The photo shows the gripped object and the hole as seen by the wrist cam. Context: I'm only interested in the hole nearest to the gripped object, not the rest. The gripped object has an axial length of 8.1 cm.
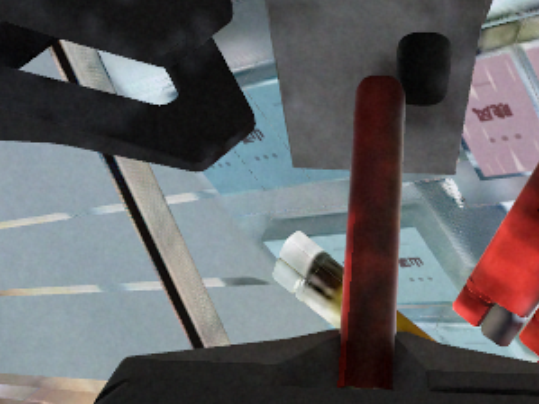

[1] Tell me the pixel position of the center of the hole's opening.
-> (422, 71)
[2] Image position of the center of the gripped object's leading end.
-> (380, 105)
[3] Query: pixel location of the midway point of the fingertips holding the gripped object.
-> (369, 362)
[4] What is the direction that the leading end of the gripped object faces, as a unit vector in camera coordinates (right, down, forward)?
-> [0.08, -0.94, 0.34]
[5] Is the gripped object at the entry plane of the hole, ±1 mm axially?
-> No
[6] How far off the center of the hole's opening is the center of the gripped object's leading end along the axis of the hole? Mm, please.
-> 4.4 mm
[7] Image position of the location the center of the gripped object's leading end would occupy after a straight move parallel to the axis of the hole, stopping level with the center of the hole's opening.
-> (381, 87)
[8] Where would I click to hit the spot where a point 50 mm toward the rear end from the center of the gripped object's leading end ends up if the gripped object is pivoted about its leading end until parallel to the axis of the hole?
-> (363, 327)
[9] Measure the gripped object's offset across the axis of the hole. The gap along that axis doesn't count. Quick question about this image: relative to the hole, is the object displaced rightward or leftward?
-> It's displaced leftward.
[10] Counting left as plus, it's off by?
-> 8.3 mm
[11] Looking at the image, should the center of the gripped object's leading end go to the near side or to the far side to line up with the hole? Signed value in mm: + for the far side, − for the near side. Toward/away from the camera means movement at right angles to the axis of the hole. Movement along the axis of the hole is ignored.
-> -6.0
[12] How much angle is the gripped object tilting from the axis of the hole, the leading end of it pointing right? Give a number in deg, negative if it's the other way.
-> -1
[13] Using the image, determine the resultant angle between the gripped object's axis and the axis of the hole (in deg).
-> 1 degree
